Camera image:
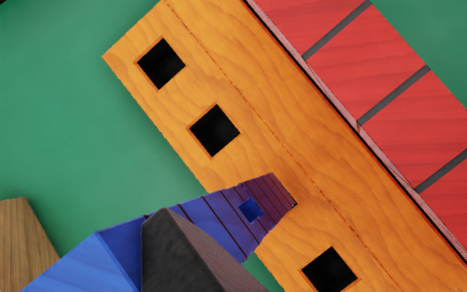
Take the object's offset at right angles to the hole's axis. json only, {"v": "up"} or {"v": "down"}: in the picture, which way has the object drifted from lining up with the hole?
{"v": "up"}

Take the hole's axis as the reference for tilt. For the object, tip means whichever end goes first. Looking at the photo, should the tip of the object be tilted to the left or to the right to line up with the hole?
To the right.

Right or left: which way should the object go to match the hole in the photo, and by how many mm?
Left, 2.2 mm
